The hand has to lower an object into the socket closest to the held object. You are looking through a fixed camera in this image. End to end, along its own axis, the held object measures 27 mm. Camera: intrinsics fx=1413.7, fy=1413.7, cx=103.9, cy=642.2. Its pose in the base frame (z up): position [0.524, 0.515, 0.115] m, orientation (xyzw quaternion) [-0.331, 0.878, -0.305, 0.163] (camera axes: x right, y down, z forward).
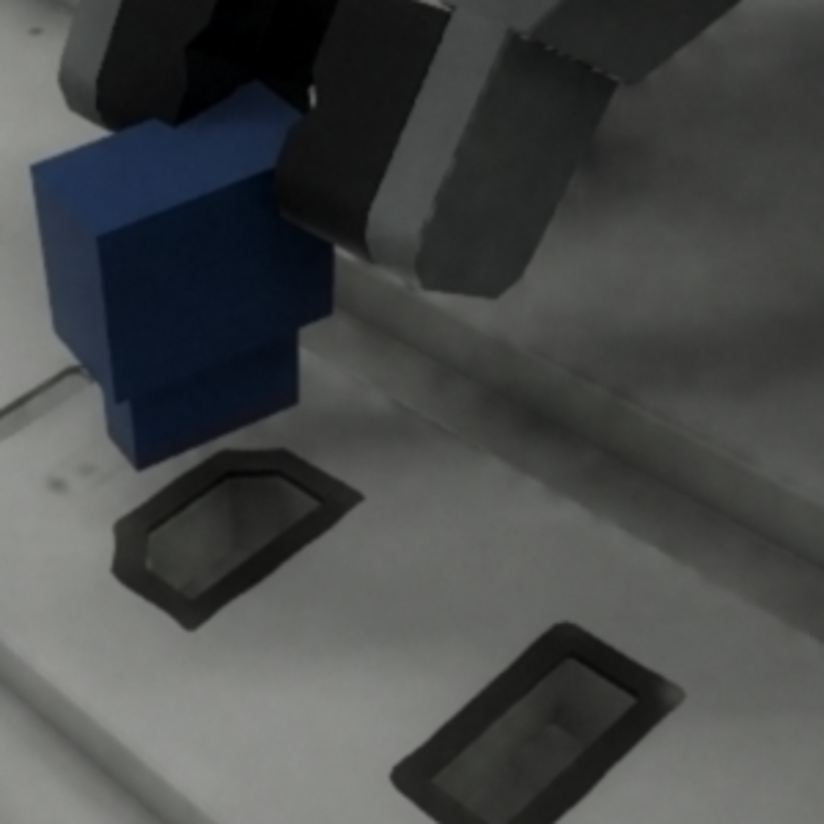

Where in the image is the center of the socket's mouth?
[224, 524]

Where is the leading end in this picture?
[198, 414]

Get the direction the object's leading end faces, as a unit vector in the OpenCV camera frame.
[0.10, 0.64, 0.76]

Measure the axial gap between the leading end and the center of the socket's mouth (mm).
11.1

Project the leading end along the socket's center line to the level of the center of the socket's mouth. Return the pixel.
[201, 499]

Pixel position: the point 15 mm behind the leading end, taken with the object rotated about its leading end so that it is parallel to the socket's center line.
[192, 278]

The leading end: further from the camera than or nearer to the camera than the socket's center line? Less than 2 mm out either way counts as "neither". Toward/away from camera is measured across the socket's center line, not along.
further

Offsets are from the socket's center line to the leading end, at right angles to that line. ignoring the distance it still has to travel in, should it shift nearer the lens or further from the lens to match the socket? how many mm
nearer the lens, 3.5 mm

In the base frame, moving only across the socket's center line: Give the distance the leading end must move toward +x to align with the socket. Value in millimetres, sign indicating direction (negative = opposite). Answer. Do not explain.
-3.9

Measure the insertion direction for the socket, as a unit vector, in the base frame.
[0.00, 0.00, -1.00]

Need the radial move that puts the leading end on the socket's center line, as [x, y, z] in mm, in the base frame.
[-3.9, 1.2, 0.0]

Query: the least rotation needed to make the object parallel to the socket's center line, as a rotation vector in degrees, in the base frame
[1, -1, 0]
